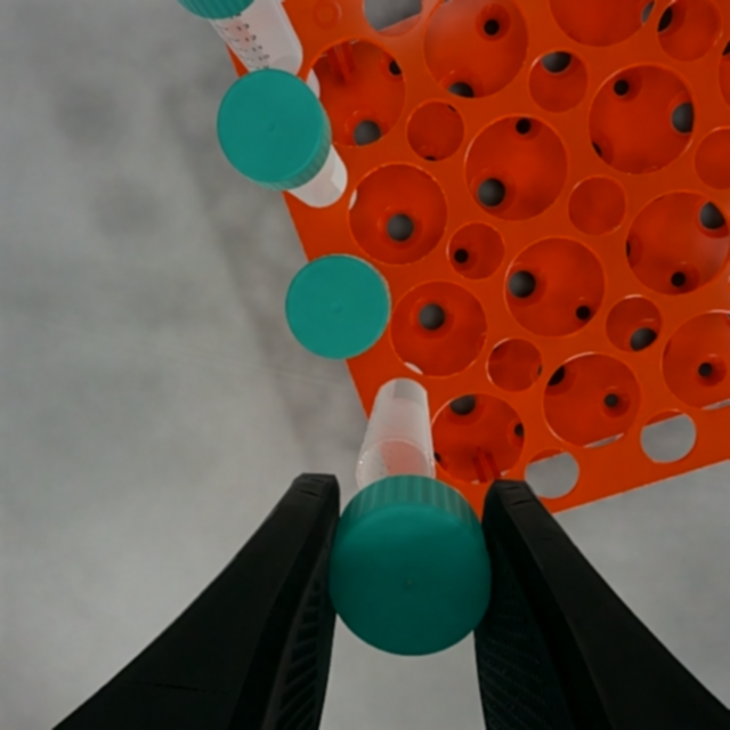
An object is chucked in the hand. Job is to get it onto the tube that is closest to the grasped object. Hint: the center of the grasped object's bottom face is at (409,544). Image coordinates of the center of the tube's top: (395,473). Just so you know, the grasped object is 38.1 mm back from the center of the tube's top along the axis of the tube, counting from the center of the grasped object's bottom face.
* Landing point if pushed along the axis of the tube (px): (409,460)
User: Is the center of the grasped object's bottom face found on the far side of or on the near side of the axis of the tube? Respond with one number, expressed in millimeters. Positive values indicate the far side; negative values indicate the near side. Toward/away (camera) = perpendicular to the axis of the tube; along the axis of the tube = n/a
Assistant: -3.1
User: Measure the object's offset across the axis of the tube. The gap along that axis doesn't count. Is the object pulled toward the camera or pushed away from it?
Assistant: pulled
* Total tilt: 0°
